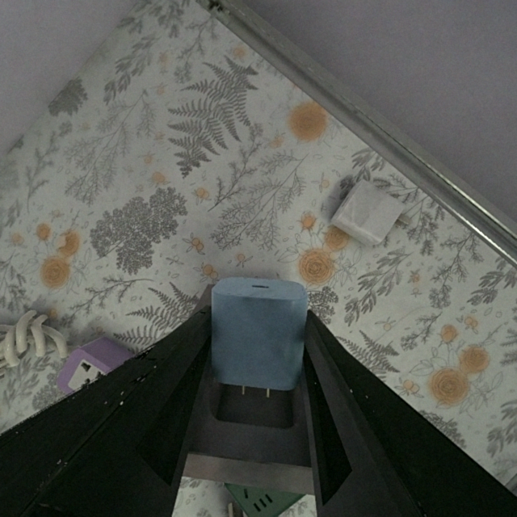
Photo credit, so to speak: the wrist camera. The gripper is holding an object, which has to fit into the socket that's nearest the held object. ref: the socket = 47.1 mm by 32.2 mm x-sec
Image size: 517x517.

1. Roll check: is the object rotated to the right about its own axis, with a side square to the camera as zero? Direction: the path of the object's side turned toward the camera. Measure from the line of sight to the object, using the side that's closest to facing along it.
no
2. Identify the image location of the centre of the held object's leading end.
(255, 391)
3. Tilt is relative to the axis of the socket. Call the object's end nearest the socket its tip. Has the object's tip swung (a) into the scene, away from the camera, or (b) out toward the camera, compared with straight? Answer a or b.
b
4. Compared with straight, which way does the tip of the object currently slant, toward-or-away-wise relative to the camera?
Toward the camera
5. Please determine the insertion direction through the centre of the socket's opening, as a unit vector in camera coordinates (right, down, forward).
[-0.03, 0.88, 0.47]
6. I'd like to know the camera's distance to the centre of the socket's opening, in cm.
11.9 cm
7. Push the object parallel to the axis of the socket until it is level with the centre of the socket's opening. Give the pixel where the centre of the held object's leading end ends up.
(255, 392)
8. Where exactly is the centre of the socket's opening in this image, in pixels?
(255, 386)
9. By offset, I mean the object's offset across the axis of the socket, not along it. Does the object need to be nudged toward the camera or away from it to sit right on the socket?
Away from it
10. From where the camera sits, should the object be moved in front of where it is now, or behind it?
behind
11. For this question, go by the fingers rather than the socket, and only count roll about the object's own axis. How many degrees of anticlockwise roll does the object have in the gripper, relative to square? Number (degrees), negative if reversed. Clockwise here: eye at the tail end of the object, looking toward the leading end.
-1
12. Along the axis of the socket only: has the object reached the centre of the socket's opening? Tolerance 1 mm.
yes
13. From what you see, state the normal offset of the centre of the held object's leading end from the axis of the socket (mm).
3 mm
